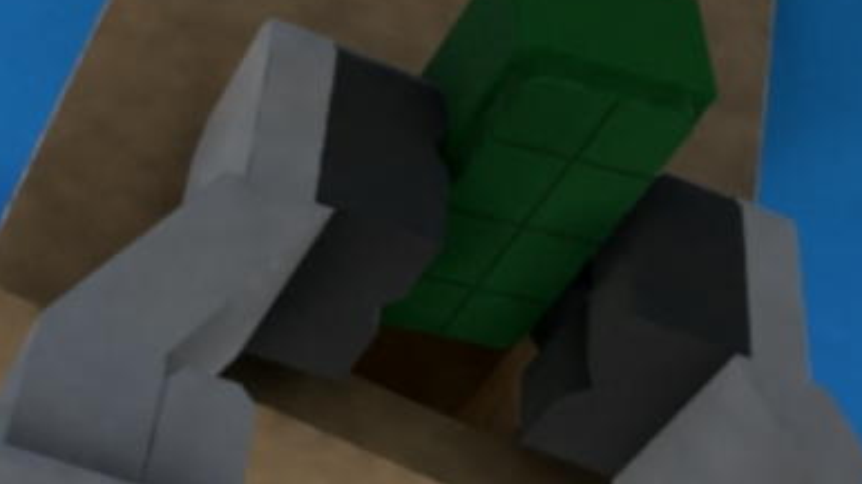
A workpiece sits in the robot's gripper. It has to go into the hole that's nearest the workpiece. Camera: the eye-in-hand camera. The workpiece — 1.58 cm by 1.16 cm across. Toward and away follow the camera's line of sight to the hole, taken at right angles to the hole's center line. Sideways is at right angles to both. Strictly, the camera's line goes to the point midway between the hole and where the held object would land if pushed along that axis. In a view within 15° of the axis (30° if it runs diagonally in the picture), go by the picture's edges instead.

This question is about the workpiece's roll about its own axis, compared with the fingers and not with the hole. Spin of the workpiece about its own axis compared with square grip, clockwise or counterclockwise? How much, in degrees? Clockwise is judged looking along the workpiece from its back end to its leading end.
Counterclockwise, 8 deg
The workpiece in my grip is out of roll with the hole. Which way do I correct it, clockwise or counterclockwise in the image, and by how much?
Clockwise, by 15°.
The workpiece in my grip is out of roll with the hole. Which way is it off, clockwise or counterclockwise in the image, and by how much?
Counterclockwise, by 15°.
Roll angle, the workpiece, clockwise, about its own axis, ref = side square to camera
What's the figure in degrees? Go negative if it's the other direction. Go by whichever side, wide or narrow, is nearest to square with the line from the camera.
-32
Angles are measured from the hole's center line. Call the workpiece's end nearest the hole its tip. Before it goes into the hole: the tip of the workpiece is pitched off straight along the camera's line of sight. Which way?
Toward the lens
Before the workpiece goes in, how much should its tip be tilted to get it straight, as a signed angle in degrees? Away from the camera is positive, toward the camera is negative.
+2°
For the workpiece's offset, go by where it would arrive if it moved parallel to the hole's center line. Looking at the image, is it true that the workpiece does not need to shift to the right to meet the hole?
No
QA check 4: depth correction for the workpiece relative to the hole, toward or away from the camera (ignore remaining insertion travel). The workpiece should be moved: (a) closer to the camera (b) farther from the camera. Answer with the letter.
a
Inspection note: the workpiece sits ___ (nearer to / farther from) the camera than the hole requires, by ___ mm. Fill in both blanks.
Farther from, 0.7 mm
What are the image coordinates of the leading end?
(425, 285)
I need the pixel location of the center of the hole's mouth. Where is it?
(430, 329)
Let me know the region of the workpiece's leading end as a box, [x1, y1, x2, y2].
[332, 209, 516, 357]
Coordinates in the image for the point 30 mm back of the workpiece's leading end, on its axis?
(604, 44)
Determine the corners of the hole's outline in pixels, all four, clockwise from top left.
(344, 214), (546, 308), (519, 449), (302, 352)
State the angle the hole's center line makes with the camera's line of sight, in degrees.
42 deg
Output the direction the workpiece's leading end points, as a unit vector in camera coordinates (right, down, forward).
[-0.43, 0.65, 0.63]
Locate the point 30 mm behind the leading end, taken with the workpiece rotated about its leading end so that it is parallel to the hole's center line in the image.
(603, 52)
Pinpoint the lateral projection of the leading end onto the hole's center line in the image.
(445, 309)
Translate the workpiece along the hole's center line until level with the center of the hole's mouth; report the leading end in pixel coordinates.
(410, 305)
